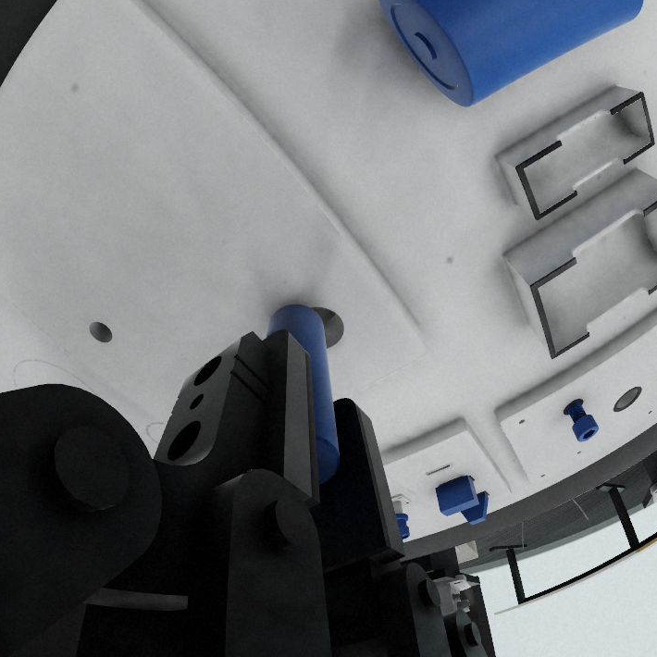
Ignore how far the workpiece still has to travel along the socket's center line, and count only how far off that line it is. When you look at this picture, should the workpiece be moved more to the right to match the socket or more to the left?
right
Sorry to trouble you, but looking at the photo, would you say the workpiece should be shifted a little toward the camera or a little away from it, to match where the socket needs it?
away
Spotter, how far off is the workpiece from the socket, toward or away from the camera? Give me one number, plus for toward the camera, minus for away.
+4.1 mm
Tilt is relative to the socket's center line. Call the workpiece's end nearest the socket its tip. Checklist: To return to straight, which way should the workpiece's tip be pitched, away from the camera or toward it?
The tip should be pitched 11° toward the camera.
